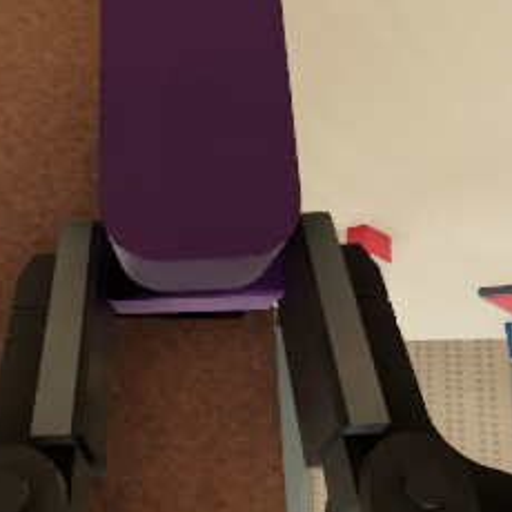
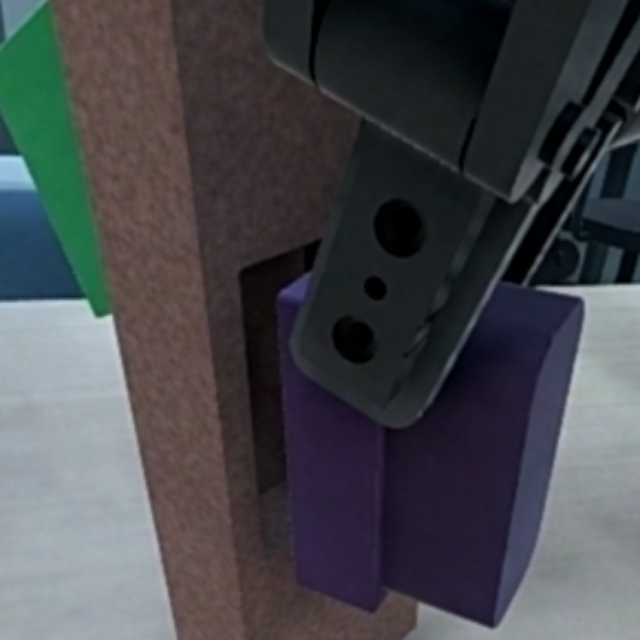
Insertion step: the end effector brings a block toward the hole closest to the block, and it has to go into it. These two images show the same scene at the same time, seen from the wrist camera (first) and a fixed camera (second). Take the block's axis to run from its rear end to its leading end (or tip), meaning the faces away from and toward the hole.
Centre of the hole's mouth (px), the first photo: (171, 182)
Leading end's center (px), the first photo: (188, 173)
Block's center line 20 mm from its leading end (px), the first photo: (190, 130)
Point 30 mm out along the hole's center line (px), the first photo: (210, 121)
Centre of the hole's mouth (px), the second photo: (314, 403)
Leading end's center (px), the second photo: (329, 419)
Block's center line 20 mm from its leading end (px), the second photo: (426, 446)
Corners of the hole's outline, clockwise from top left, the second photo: (237, 269), (372, 219), (366, 494), (263, 563)
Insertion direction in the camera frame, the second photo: [-0.74, -0.42, 0.53]
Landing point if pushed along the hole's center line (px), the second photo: (306, 407)
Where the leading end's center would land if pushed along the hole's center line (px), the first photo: (181, 183)
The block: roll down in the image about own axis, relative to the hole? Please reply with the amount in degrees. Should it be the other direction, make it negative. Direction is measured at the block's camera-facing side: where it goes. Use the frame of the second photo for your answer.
1
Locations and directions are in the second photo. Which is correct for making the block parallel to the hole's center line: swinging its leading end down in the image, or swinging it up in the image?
Up
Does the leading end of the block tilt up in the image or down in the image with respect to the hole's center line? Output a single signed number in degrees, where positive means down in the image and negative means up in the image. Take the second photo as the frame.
9
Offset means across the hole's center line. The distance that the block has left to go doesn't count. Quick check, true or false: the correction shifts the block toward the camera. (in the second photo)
False
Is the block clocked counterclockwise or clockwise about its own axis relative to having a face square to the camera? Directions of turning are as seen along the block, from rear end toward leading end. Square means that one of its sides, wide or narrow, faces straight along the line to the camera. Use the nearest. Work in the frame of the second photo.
Counterclockwise
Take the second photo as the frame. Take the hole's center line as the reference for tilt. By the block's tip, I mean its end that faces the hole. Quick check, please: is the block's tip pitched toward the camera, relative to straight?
Yes
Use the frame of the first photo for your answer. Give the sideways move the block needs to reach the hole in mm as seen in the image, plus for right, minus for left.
-2.3 mm
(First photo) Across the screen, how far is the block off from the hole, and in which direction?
2.3 mm to the right
